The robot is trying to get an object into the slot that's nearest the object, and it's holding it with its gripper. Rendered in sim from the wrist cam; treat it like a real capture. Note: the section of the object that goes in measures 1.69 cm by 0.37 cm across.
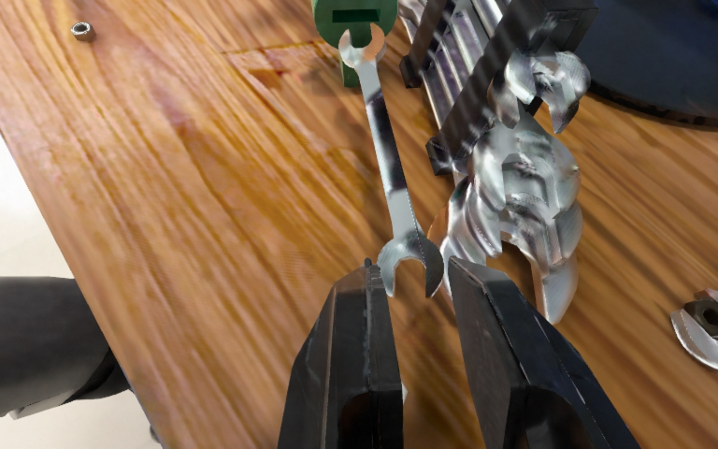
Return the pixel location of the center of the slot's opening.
(356, 15)

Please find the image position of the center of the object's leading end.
(359, 29)

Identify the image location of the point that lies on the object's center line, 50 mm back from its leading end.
(385, 145)

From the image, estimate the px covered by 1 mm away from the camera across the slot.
2.4

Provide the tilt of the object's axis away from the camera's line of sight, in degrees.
43°

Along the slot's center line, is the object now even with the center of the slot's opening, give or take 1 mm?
No

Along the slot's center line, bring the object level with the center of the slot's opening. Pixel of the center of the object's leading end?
(356, 15)

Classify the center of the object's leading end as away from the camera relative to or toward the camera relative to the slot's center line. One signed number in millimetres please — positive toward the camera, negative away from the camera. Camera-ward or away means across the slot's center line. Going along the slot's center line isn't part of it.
0.1

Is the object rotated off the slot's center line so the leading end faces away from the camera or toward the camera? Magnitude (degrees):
Toward, 6°

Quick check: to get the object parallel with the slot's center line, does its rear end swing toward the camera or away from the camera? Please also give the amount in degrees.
Toward, 6°

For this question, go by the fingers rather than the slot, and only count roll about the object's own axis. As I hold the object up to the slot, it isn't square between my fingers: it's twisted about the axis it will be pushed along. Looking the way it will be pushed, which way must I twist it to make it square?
Clockwise

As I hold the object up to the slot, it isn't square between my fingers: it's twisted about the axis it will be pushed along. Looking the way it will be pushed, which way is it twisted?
Counterclockwise

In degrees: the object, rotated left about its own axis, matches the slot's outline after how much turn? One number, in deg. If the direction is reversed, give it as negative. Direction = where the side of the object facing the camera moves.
-18
